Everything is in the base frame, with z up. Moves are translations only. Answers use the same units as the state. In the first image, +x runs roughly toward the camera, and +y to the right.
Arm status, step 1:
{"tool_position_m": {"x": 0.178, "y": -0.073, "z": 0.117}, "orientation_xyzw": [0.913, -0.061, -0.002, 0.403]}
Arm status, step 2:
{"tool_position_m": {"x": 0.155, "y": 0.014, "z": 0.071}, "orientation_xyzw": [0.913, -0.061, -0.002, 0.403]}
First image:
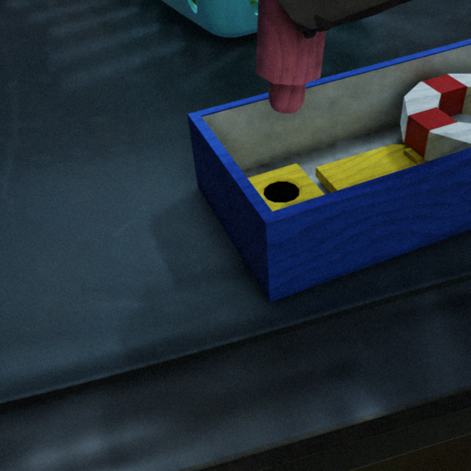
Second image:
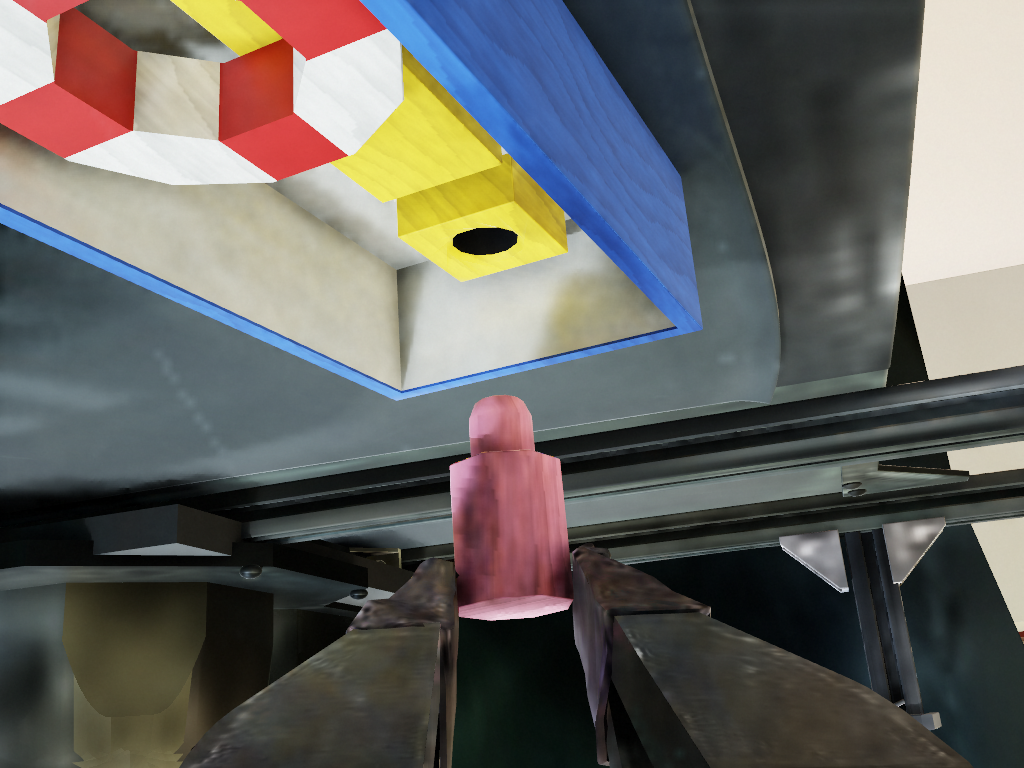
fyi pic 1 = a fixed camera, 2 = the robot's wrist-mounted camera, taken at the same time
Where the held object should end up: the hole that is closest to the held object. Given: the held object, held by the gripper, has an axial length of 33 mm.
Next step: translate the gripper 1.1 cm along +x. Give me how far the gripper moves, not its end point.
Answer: {"x": 0.011, "y": 0.000, "z": 0.000}

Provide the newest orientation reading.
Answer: [0.913, -0.061, -0.002, 0.403]

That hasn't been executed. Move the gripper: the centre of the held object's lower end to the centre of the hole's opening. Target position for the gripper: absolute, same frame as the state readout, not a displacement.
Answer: {"x": 0.155, "y": 0.012, "z": 0.042}
